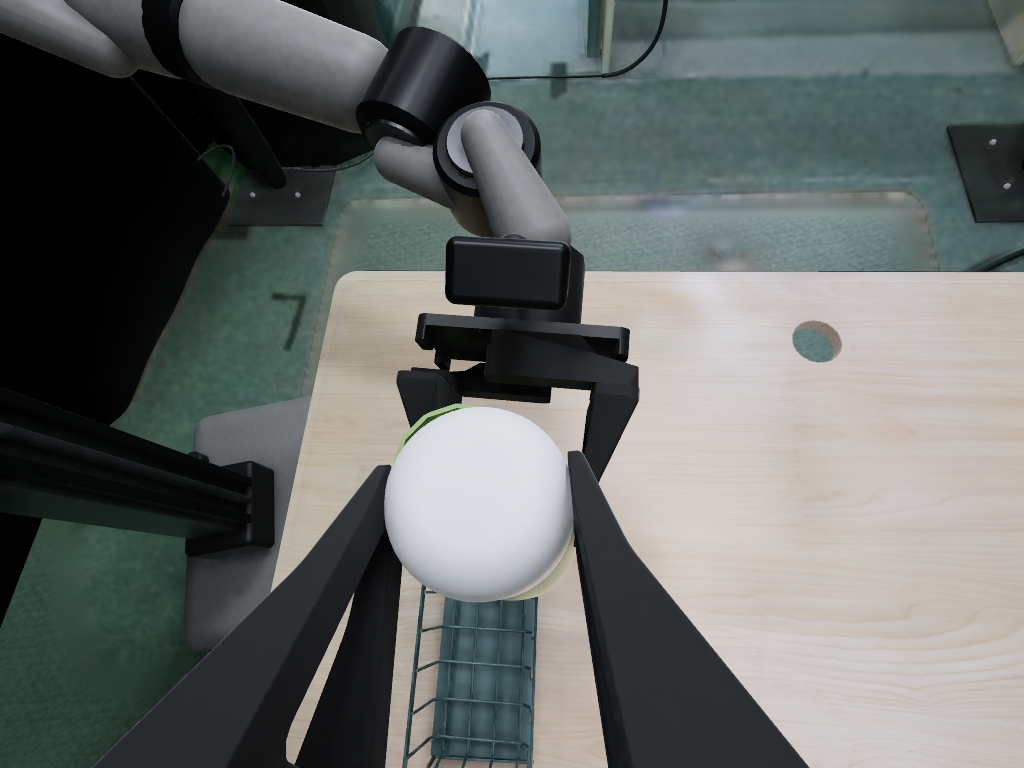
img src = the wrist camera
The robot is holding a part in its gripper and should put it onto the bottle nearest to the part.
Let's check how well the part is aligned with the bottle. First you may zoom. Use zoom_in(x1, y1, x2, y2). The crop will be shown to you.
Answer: zoom_in(160, 310, 610, 760)
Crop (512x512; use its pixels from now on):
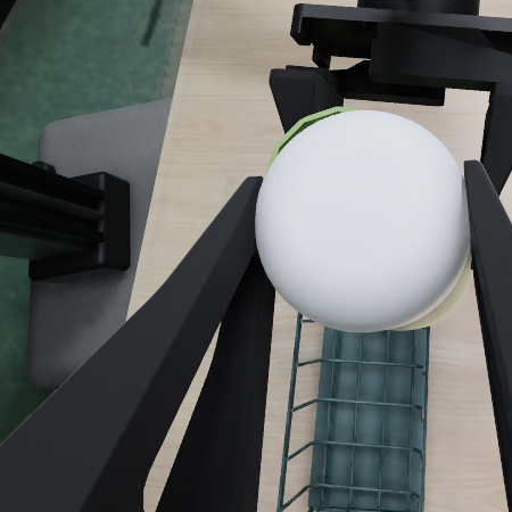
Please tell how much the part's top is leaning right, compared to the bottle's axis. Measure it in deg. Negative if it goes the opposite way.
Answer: -0.1
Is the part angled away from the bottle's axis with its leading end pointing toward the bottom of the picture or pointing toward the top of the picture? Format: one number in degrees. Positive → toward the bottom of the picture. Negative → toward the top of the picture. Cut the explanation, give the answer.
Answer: -0.7
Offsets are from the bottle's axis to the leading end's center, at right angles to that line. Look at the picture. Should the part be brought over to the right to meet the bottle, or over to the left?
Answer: left
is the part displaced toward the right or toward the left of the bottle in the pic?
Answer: toward the right
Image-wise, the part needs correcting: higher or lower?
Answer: Higher
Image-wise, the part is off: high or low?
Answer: Low
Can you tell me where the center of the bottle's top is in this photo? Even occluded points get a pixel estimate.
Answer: (338, 178)
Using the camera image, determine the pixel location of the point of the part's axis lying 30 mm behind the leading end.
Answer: (354, 206)
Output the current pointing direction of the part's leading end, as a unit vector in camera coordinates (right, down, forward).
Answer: [0.09, 0.35, 0.93]
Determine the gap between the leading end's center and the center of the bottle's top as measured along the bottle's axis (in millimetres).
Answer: 5.1 mm
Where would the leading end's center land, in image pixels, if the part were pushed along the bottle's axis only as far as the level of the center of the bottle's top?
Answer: (379, 231)
